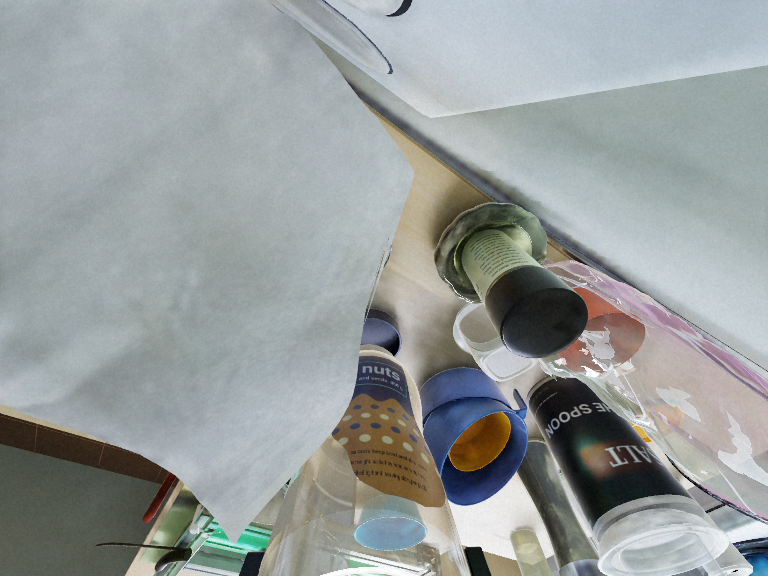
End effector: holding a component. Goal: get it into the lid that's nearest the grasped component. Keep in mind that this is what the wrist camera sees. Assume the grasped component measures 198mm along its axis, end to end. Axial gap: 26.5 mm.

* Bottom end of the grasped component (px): (368, 373)
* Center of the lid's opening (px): (369, 343)
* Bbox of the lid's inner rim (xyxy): [339, 318, 399, 366]
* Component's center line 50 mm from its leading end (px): (367, 401)
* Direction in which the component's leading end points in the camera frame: [-0.04, -0.15, 0.99]

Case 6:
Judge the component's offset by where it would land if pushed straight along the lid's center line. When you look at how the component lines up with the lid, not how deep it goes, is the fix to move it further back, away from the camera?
No

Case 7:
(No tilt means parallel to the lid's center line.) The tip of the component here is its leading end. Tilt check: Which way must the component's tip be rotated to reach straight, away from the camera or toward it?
The tip must be rotated 20° toward the camera.
